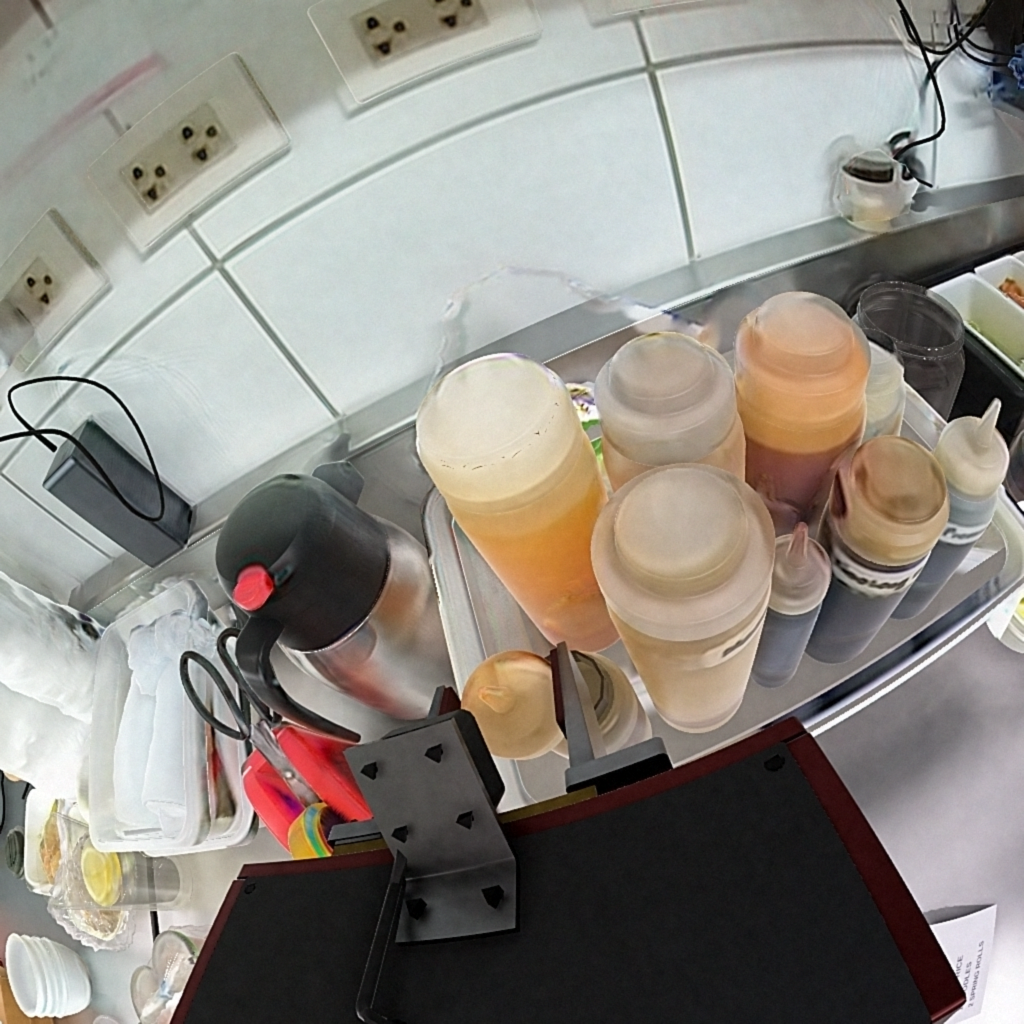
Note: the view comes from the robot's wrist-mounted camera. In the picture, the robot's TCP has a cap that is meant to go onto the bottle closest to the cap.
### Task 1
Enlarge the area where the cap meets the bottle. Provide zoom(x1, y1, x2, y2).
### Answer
zoom(410, 610, 630, 830)
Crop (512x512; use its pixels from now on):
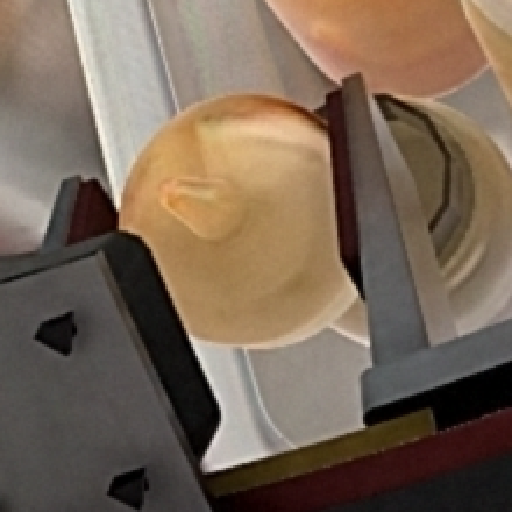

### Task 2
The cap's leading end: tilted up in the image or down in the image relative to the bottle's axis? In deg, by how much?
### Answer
up, 6°

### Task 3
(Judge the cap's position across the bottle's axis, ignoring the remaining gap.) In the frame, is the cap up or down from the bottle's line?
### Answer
It's down from the line in the frame.

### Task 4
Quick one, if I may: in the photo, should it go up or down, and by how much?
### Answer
Up, 13 mm

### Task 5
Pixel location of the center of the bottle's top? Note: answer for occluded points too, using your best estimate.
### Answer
(357, 181)

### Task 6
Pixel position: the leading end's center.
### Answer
(262, 227)

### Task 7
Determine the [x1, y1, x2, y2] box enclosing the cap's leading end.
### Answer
[148, 107, 383, 348]

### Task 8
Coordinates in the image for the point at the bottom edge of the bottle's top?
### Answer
(361, 274)

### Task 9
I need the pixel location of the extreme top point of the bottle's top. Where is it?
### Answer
(354, 93)

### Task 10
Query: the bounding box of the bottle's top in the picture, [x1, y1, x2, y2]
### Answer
[267, 93, 451, 273]

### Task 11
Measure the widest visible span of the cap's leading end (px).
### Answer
244 px

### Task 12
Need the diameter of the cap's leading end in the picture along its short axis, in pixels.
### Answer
231 px

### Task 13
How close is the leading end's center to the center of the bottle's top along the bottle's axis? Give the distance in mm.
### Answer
24 mm

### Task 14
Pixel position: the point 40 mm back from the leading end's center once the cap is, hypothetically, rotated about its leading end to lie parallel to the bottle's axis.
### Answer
(171, 164)

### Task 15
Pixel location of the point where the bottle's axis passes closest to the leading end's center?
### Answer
(322, 146)

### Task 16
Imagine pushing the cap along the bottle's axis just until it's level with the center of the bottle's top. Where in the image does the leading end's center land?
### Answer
(303, 255)
